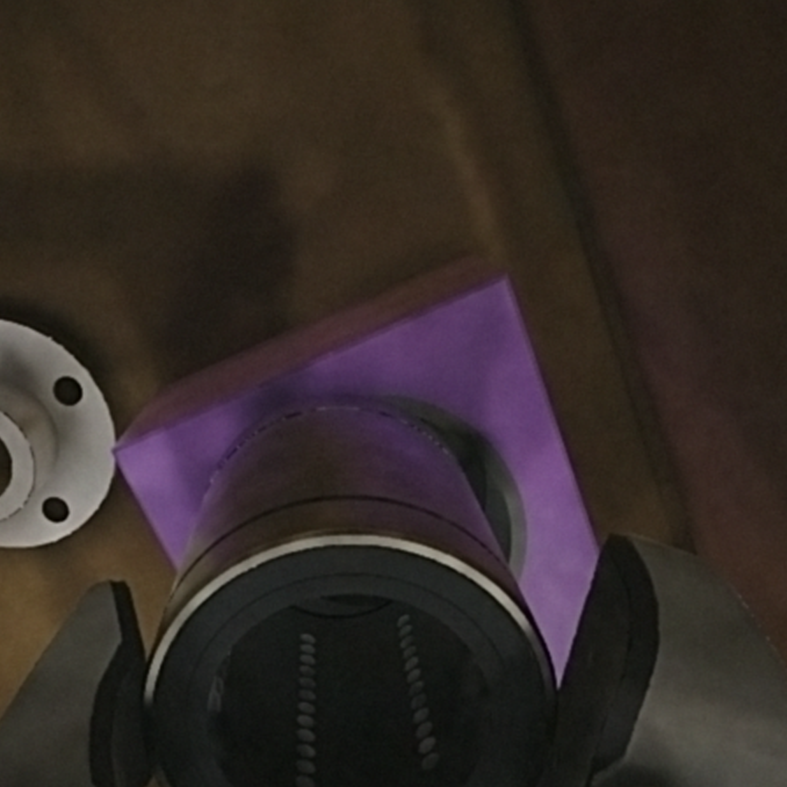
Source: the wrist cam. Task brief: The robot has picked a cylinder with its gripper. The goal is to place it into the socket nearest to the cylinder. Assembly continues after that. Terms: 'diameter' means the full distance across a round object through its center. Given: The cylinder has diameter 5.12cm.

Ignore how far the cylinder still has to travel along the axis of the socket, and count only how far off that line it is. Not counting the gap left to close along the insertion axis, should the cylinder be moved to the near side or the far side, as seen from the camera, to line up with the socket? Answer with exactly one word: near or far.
far
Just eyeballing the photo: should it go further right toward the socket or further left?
It should go further right.
